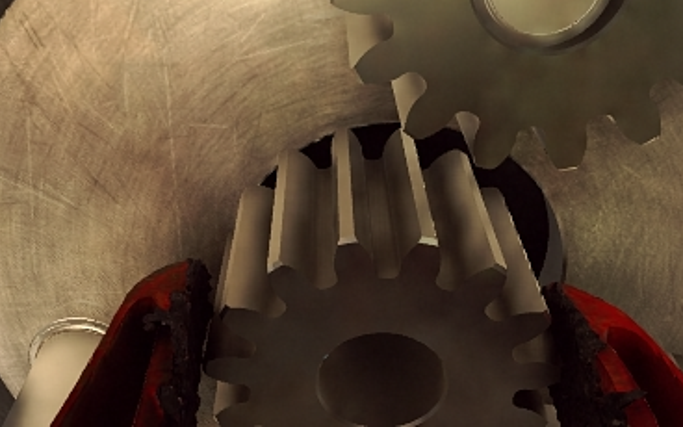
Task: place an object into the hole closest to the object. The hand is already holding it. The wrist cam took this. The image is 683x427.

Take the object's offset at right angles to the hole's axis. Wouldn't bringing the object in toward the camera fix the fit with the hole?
No
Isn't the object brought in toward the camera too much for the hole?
Yes
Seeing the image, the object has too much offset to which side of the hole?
The left
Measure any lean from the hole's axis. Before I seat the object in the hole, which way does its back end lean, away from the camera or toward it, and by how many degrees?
Away from the camera, by 2 degrees.
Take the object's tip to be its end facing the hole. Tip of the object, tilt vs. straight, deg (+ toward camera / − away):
2°
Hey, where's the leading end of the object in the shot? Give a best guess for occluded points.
(369, 250)
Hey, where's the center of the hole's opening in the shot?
(395, 273)
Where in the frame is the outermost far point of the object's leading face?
(383, 358)
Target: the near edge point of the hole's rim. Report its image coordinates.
(377, 124)
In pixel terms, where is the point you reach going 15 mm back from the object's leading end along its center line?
(376, 322)
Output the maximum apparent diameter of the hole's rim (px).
332
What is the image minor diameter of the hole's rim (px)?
273
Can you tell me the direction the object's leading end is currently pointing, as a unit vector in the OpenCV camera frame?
[0.03, -0.39, 0.92]
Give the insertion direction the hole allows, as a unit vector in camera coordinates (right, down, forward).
[0.03, -0.35, 0.93]
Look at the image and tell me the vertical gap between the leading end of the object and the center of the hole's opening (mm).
1
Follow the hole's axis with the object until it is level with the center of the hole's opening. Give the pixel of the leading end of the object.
(368, 245)
